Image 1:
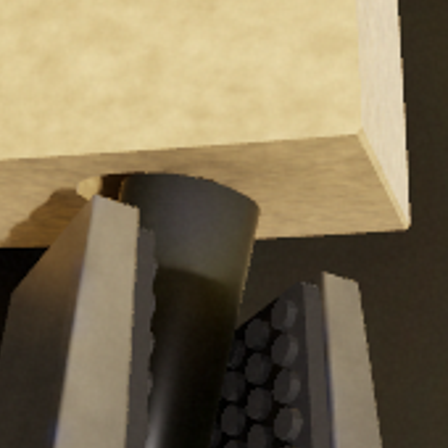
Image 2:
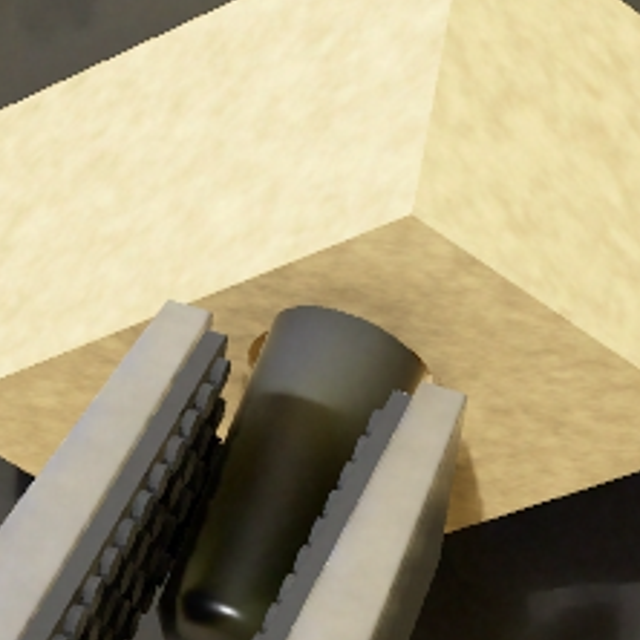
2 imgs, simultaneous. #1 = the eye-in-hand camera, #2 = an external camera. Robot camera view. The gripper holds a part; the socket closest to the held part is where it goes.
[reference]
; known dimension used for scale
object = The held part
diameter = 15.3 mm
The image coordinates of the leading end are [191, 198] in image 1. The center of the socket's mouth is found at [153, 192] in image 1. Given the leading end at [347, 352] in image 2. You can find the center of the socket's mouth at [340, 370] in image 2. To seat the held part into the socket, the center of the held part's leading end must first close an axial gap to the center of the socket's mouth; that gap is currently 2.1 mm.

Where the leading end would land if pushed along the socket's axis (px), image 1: [191, 180]
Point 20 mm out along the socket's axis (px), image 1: [149, 365]
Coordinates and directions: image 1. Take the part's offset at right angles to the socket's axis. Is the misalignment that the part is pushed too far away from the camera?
No
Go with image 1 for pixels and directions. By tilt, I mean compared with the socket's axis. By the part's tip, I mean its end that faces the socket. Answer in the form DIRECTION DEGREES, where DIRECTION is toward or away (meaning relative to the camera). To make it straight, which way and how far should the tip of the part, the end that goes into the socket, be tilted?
toward 4
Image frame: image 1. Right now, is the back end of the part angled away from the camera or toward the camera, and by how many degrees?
Toward the camera, 4 degrees
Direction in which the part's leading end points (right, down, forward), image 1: [0.18, -0.88, 0.43]
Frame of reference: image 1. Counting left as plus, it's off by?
-4.2 mm
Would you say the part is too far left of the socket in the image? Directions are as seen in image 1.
No
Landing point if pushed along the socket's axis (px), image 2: [350, 333]
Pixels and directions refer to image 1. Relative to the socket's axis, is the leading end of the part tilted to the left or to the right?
Right
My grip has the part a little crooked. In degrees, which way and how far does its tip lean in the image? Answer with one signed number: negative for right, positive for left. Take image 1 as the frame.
-11°
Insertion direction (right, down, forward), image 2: [0.17, -0.83, 0.53]
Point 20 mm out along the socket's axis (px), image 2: [305, 552]
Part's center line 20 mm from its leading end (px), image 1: [153, 378]
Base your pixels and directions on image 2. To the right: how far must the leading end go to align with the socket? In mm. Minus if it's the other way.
-0.3
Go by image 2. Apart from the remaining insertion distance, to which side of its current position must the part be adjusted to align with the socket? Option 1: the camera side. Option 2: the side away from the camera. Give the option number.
2
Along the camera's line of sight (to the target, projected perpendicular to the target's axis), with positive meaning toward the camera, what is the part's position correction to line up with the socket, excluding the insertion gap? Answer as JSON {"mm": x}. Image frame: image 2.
{"mm": -7.5}
